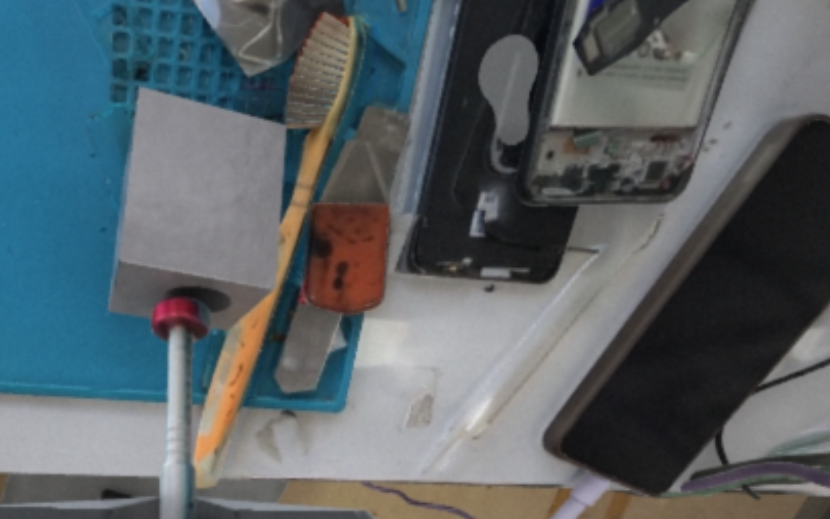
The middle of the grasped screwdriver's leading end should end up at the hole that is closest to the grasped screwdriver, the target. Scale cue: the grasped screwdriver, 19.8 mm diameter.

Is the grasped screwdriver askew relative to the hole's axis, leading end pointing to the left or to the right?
Left
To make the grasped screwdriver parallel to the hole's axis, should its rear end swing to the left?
Yes
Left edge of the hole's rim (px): [162, 297]
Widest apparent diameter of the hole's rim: 70 px
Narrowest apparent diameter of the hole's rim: 26 px
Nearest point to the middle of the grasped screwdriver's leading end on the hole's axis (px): [196, 311]
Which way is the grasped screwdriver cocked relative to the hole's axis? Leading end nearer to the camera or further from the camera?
Further
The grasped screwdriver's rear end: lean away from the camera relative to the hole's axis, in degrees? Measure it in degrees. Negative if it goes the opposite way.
-12
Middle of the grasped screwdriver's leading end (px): [181, 312]
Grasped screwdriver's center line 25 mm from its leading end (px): [179, 380]
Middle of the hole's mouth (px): [197, 300]
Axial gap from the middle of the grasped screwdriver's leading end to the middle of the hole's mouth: 3.9 mm
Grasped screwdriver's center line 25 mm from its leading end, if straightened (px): [174, 385]
